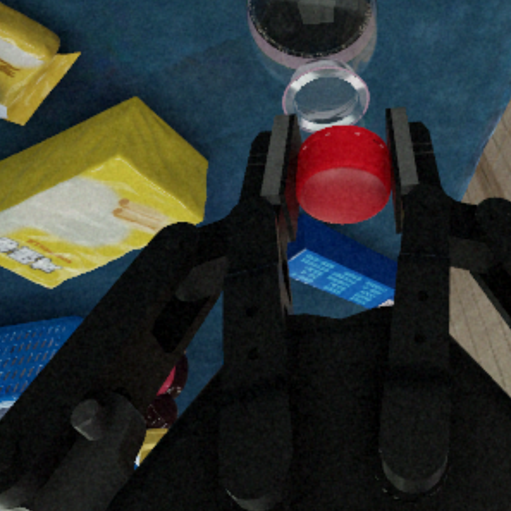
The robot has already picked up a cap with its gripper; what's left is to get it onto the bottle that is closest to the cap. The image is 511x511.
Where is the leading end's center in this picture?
(344, 158)
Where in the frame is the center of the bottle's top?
(331, 131)
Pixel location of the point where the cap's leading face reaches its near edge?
(339, 124)
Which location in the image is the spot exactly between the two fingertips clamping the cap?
(343, 143)
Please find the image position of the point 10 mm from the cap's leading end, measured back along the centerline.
(343, 180)
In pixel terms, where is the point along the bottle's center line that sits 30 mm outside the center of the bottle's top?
(341, 195)
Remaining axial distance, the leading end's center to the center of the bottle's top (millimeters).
14.0 mm
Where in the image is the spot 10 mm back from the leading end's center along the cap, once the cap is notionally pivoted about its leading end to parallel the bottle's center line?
(348, 180)
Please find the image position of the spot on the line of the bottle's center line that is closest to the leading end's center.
(335, 159)
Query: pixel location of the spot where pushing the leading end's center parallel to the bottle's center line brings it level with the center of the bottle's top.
(339, 130)
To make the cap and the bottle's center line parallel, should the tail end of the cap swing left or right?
Right
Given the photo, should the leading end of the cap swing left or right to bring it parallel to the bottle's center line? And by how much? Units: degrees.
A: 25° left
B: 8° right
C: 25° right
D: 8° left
D
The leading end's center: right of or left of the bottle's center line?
Right
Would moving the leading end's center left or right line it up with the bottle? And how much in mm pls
3.0 mm left
